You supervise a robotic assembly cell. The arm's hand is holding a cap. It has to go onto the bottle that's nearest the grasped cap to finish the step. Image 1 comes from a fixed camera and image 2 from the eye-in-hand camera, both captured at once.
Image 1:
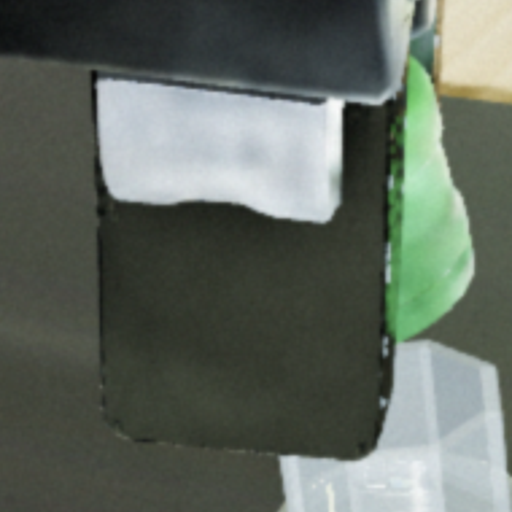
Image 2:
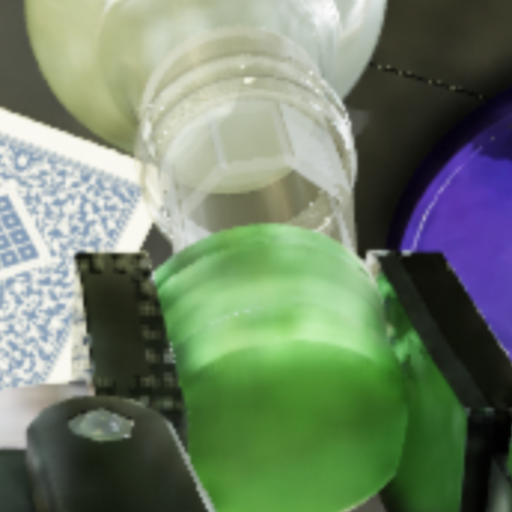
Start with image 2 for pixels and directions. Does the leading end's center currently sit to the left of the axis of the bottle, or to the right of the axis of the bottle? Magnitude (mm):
left, 2.8 mm
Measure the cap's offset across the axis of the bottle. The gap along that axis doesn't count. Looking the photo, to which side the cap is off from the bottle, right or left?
Left
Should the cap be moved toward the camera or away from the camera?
toward the camera
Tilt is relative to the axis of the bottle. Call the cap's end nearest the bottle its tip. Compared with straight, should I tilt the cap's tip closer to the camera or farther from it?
Farther from the camera.
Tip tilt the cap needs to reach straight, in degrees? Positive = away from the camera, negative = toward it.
+7.9°
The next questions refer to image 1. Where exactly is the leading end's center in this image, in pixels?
(328,292)
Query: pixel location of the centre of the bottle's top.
(388,398)
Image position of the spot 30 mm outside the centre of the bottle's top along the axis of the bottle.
(350,72)
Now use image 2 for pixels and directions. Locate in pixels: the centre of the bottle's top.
(263,238)
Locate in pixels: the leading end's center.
(254,321)
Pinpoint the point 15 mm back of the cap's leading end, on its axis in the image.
(276,424)
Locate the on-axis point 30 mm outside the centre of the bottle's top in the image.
(305,404)
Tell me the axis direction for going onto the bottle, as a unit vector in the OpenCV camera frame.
[0.03, -0.50, 0.86]
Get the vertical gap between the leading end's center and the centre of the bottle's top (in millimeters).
9.4 mm
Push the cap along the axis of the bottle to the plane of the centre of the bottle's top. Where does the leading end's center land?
(244,273)
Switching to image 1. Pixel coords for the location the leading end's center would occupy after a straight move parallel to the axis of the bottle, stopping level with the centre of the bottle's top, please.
(341,388)
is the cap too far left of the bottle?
yes
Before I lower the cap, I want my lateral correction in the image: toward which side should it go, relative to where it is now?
The right.
